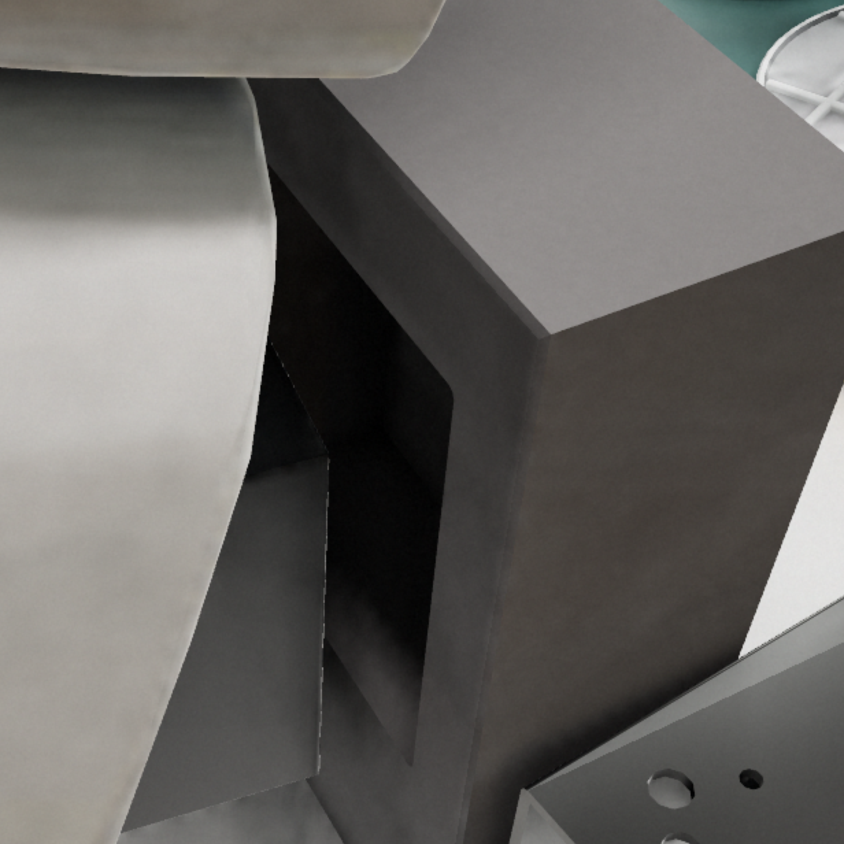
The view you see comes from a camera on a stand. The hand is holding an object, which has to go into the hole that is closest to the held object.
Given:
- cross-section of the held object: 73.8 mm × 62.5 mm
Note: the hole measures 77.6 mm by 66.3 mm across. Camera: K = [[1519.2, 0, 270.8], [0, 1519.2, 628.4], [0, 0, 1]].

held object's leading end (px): (255,485)
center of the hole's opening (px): (315,449)
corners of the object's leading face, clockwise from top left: (182,164), (332,453), (322,776), (204,506)
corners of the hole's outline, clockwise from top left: (207,89), (454,391), (412,770), (227,485)
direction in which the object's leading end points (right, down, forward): [0.94, -0.26, 0.20]
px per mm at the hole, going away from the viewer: 2.3
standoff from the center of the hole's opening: 5.1 mm
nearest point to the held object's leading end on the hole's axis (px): (283,460)
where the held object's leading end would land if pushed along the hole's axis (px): (285,474)
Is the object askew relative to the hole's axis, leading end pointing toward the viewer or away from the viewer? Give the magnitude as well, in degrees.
4° toward
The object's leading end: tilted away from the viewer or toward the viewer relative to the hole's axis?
toward
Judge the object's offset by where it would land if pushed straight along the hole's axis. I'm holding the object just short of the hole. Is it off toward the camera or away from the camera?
It's off away from the camera.
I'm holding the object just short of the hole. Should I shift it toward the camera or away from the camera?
I should shift it toward the camera.
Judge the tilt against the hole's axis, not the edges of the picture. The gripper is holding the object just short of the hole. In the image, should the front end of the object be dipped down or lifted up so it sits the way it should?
up
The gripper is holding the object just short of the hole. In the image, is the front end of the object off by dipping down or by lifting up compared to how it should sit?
down
